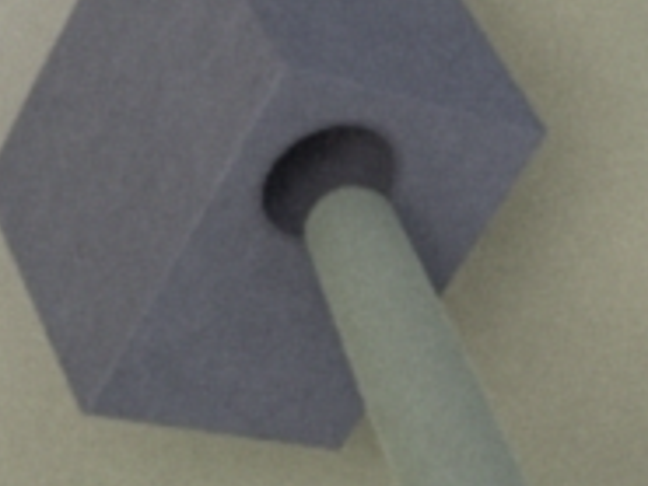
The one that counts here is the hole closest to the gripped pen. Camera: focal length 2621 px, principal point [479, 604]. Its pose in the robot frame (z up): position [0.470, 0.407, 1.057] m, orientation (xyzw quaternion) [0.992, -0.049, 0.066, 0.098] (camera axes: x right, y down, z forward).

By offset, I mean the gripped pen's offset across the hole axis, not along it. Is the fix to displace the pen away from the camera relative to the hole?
No

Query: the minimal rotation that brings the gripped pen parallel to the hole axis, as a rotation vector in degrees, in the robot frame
[7, 6, 3]

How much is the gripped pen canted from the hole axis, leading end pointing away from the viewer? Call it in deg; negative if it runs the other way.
9

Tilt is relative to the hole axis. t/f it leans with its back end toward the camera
true

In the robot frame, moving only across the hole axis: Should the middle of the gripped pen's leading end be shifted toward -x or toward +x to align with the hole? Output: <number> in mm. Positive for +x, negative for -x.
-1

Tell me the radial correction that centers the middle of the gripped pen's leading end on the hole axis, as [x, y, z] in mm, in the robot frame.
[-0.7, 1.9, 1.8]

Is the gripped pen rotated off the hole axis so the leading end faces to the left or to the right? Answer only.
Right

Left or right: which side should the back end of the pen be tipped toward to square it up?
Right

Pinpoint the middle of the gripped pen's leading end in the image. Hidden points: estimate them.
[344, 216]

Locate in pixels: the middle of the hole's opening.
[328, 182]

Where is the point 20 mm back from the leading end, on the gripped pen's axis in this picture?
[392, 325]

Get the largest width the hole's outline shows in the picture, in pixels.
143

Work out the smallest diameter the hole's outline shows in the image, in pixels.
101

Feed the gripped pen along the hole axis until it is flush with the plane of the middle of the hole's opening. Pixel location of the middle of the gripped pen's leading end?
[335, 198]
